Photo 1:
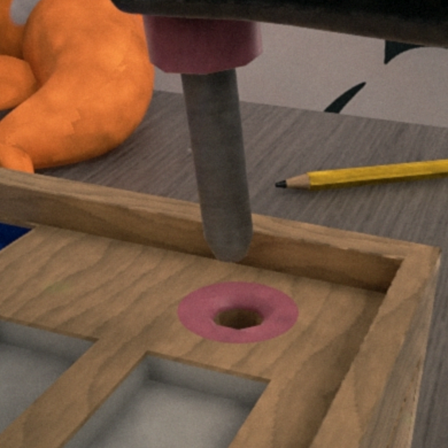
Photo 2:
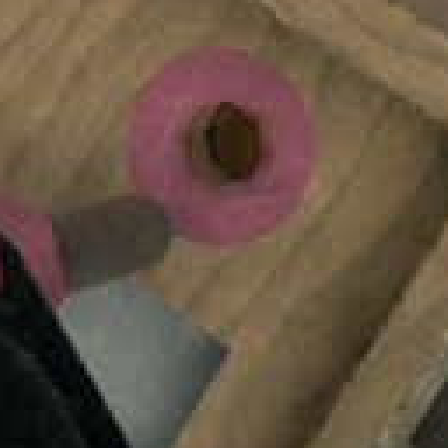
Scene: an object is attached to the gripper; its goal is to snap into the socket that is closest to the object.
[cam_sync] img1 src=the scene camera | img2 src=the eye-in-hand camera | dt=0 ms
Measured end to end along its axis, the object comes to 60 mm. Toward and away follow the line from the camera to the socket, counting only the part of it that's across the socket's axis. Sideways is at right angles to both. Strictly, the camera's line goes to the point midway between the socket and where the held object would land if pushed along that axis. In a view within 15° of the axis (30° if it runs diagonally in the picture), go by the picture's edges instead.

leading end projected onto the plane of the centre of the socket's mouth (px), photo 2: [197, 208]

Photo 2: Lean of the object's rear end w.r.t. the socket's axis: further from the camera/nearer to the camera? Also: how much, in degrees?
further, 6°

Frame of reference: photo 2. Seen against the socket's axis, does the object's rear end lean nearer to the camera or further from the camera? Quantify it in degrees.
further, 6°

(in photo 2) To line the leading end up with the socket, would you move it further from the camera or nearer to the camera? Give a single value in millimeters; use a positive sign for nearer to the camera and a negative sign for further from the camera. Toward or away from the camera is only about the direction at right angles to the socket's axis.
4.7

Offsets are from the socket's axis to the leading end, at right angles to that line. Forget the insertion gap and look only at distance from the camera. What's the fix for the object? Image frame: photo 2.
Move it toward the camera.
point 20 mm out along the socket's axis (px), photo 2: [158, 164]
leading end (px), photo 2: [152, 226]
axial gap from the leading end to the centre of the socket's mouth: 14.7 mm
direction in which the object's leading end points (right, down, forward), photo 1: [0.07, 0.84, 0.54]
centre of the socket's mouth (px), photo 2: [218, 146]

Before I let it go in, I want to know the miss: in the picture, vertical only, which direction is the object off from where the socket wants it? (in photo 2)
Down

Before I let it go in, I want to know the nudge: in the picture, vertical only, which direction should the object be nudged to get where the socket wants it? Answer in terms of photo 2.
Up
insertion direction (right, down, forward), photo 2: [0.30, 0.06, 0.95]
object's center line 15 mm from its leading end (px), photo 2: [82, 246]
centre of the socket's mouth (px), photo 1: [238, 310]
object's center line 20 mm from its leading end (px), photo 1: [216, 139]
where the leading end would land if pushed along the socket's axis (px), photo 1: [231, 331]
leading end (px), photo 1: [231, 256]

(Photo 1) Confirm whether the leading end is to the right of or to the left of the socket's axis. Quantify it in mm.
left, 1.2 mm
